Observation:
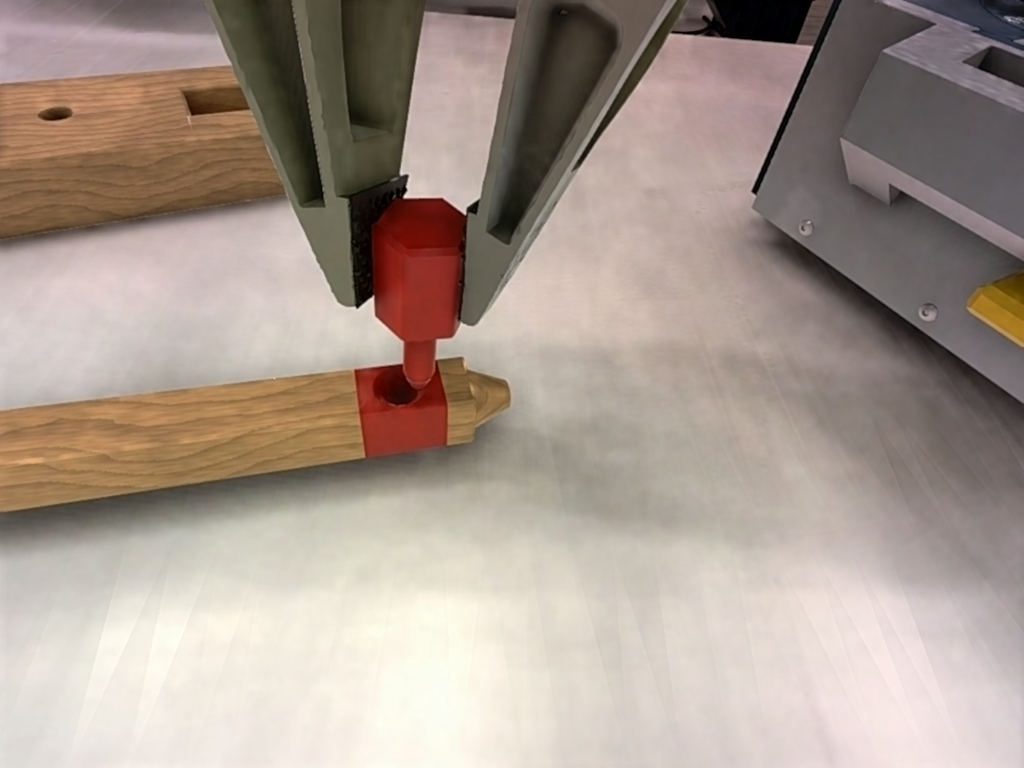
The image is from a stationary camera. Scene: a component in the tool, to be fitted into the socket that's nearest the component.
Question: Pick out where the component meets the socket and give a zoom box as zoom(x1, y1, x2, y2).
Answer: zoom(350, 290, 560, 500)
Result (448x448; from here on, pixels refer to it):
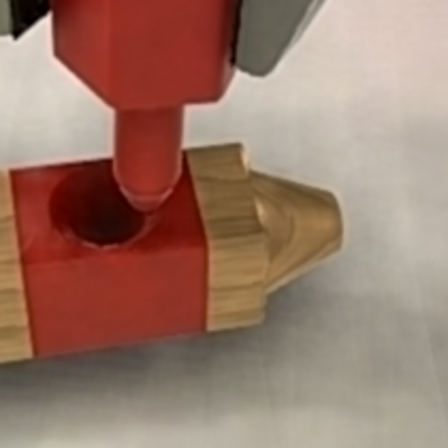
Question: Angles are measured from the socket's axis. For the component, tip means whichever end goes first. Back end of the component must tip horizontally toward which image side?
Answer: Left
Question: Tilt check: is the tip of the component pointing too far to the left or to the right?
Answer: left
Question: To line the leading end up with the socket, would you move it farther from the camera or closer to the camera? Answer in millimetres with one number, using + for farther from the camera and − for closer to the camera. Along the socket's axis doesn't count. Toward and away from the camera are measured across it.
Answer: 3.0
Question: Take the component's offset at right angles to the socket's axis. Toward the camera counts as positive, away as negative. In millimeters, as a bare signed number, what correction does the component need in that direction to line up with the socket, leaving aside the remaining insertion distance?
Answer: -3.0
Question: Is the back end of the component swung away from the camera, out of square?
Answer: No
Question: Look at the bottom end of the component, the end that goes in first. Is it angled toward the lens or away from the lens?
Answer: away
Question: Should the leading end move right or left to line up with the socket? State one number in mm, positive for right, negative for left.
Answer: -4.2
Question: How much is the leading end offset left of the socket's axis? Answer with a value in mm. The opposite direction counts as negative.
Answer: -4.2
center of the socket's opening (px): [106, 204]
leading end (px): [145, 202]
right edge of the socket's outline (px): [159, 201]
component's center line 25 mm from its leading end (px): [153, 27]
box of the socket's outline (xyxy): [53, 167, 159, 243]
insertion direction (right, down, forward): [-0.09, 0.68, 0.73]
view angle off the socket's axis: 43°
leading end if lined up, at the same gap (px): [105, 183]
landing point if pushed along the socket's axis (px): [146, 222]
